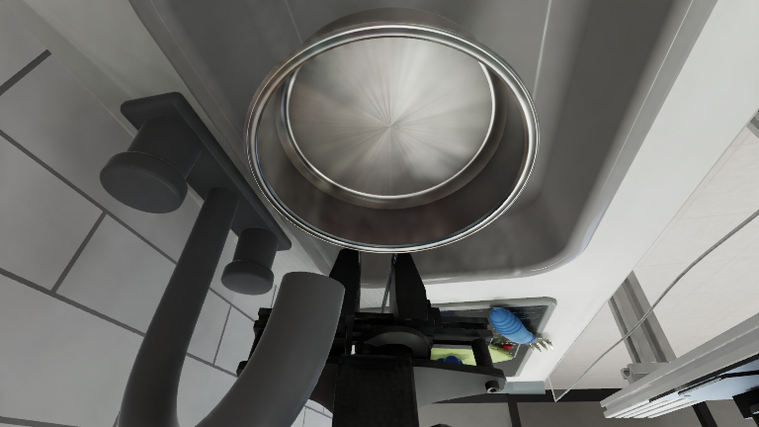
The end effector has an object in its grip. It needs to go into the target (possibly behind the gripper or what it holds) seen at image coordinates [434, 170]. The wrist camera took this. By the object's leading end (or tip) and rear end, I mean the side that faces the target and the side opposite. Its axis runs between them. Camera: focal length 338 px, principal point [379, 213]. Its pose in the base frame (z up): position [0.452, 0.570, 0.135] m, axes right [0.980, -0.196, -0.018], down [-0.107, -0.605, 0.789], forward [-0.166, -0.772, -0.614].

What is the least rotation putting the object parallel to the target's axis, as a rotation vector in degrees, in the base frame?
[3, -1, 0]
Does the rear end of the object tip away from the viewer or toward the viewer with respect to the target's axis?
Toward
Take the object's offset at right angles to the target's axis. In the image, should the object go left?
No
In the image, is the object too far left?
Yes
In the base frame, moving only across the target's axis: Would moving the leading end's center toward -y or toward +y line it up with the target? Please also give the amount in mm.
-y, 32.1 mm
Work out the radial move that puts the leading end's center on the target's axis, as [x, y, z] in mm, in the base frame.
[16.0, -32.1, 0.0]
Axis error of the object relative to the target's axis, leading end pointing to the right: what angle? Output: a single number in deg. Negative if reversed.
-0.9
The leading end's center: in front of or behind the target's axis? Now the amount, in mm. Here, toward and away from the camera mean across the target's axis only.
In front, 31.0 mm
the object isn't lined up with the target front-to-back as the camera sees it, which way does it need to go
back, away from the camera
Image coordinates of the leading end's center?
[389, 126]
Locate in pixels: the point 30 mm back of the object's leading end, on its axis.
[390, 177]
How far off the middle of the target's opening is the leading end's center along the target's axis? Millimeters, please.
3.6 mm
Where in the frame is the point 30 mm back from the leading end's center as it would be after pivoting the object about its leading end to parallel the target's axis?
[390, 180]
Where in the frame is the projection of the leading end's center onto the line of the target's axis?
[435, 176]
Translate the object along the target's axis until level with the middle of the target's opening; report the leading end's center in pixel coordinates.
[389, 120]
